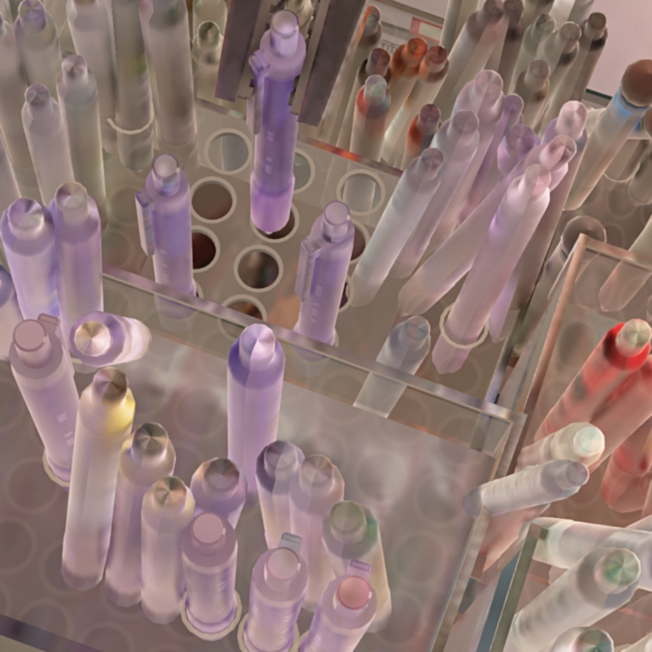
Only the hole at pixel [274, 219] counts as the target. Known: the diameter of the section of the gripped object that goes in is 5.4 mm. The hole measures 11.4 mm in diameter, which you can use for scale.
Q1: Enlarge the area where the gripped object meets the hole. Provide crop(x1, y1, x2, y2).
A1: crop(190, 180, 330, 320)
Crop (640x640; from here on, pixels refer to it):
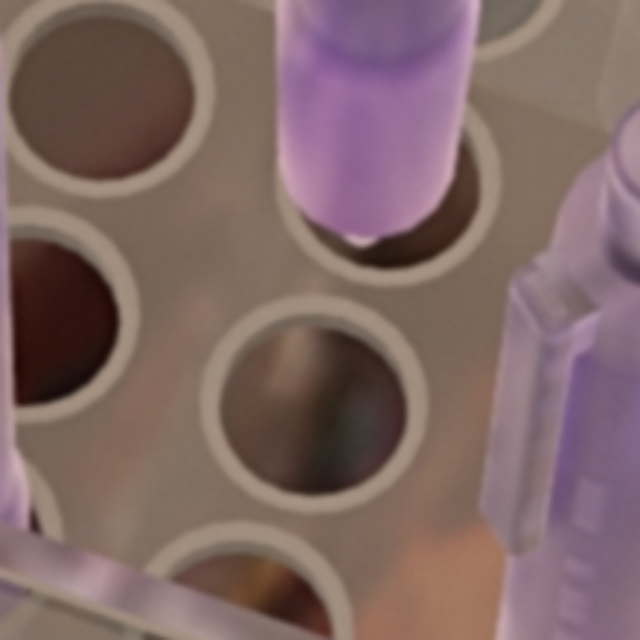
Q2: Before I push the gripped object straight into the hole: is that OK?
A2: Not yet. Move the gripped object 5.3 mm away from the camera. Then guide it straight in.
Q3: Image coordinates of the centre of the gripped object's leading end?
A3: (360, 235)
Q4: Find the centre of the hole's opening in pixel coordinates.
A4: (388, 178)
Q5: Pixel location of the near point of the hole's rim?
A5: (381, 269)
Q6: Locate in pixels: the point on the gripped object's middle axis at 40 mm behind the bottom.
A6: (377, 24)
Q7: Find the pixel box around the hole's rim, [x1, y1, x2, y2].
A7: [292, 88, 483, 269]
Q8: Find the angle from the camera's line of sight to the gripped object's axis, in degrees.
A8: 17°
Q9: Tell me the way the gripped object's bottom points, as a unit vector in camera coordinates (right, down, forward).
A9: [-0.05, 0.25, 0.97]
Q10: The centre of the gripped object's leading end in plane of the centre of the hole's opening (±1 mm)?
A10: No
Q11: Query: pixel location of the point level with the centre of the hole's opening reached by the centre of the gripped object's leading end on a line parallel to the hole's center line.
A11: (358, 259)
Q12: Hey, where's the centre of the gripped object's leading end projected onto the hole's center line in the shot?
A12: (390, 153)
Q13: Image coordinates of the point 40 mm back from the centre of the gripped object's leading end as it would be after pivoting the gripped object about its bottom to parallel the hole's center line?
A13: (376, 20)
